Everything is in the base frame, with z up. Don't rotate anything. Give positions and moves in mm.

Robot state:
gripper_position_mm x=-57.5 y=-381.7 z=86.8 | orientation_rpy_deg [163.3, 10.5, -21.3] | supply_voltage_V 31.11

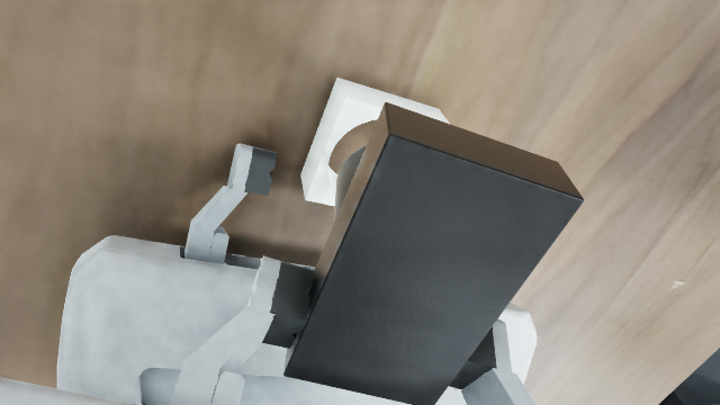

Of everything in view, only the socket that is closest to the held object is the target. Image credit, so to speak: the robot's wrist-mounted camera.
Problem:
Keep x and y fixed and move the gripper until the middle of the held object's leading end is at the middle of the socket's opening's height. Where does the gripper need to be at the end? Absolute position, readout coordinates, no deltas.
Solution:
x=-57.5 y=-381.7 z=64.7
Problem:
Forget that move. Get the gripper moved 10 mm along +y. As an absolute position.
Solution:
x=-57.5 y=-371.7 z=86.8
